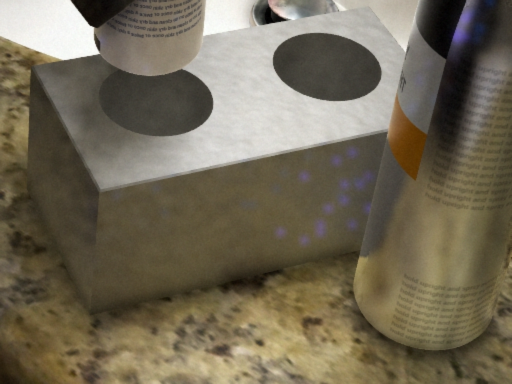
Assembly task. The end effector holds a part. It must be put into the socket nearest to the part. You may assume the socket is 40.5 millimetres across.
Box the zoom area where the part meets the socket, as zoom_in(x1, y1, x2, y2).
zoom_in(20, 0, 250, 230)
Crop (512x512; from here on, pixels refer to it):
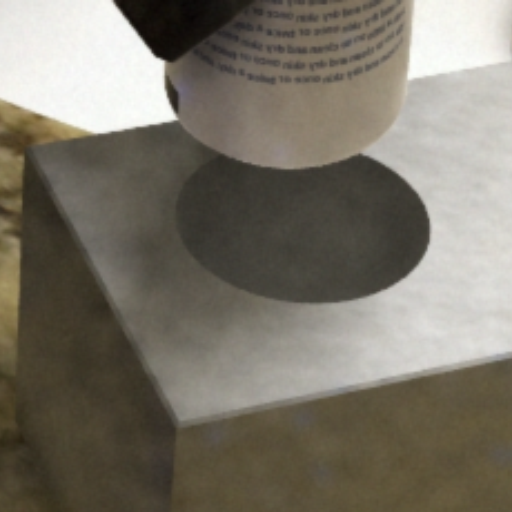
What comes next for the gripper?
Swing the part's top 3 deg away from the camera, pivoting on its bottom. Shift the part 0.47 cm right and 0.43 cm toward the camera. Then guide it straight in.
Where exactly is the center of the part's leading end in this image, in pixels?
[284, 100]
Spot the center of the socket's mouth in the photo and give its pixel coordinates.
[303, 220]
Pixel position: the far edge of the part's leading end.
[291, 28]
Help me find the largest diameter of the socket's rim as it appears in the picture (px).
255 px
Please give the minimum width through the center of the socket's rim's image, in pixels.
161 px
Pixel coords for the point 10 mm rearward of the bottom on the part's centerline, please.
[287, 49]
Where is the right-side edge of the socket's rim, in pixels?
[430, 233]
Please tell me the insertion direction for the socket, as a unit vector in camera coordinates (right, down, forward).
[-0.12, 0.74, 0.67]
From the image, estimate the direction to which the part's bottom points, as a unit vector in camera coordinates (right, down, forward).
[-0.09, 0.71, 0.70]
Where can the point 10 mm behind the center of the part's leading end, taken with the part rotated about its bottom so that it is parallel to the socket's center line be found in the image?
[289, 48]
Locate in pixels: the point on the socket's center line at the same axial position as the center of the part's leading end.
[313, 119]
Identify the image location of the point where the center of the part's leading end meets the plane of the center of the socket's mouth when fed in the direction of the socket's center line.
[275, 200]
